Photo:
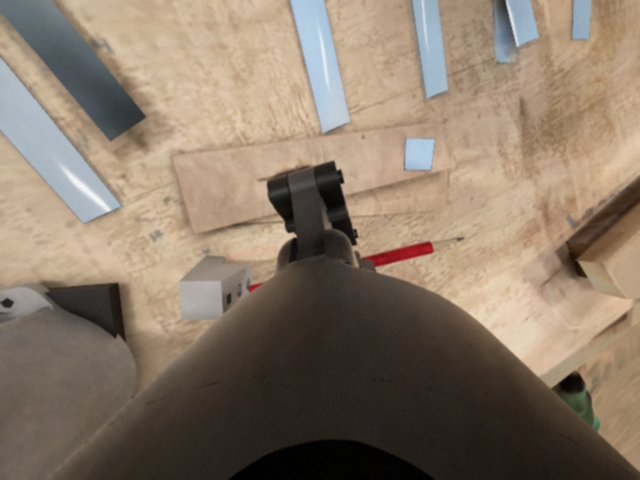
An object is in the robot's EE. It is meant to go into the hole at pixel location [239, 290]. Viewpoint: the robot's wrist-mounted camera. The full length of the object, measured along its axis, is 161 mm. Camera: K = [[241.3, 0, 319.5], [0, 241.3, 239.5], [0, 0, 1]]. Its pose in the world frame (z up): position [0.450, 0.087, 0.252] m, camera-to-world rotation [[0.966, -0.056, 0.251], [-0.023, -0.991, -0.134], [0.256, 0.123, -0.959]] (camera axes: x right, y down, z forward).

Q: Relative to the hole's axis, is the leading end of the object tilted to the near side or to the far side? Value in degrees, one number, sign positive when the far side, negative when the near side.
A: +5

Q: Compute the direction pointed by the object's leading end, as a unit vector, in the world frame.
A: [-0.92, -0.24, -0.31]

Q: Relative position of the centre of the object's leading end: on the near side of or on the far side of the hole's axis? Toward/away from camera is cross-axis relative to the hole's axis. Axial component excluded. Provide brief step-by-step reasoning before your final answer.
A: Leading end at (251, 291), hole at (239, 290)
Gap along the axis ≈ 12.0 mm
Pushed straight in, it lands at (235, 291)
Its miss has a component of 3.7 px to the near side
Scale that way ≈ 0.49 px/mm
Offset = 3.7 / 0.49 = 7.6 mm
=> near side

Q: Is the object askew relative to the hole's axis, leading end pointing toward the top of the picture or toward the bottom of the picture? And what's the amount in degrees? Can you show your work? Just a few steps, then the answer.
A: Leading end at (251, 291)
50 mm back along its center line: (313, 276)
If it were straight, that would be at (315, 291)
The difference has a component of 14.8 px toward the top of the picture
At about 1.34 px/mm, that's 14.8 / 1.34 = 11.0 mm
Its tail end leans asin(11.0 / 50) = 13° that way, so its leading end points toward the bottom of the picture
=> 13° down

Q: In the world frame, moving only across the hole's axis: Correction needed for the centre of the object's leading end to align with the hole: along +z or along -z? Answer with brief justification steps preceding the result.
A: Move toward the bottom of the picture ≈ -1.0 mm, along [-0.10, -0.94, 0.32]
Move to the far side ≈ 7.6 mm, along [0.29, -0.34, -0.90]
z: -1.0 × 0.32 + 7.6 × -0.9 = -7.2 mm
=> -z

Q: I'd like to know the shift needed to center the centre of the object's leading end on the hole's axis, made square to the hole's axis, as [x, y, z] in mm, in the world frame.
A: [2.3, -1.6, -7.2]

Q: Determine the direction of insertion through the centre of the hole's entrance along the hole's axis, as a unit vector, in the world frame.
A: [-0.95, 0.00, -0.30]

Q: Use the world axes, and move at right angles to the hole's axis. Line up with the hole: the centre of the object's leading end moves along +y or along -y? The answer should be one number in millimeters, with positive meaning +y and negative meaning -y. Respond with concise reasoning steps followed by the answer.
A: Move toward the bottom of the picture ≈ -1.0 mm, along [-0.10, -0.94, 0.32]
Move to the far side ≈ 7.6 mm, along [0.29, -0.34, -0.90]
y: -1.0 × -0.94 + 7.6 × -0.34 = -1.6 mm
=> -1.6

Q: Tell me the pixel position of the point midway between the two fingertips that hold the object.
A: (347, 270)

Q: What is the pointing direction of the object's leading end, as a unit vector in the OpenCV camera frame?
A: [-0.96, 0.25, 0.09]

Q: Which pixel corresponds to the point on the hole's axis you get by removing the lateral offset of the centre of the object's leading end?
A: (254, 290)
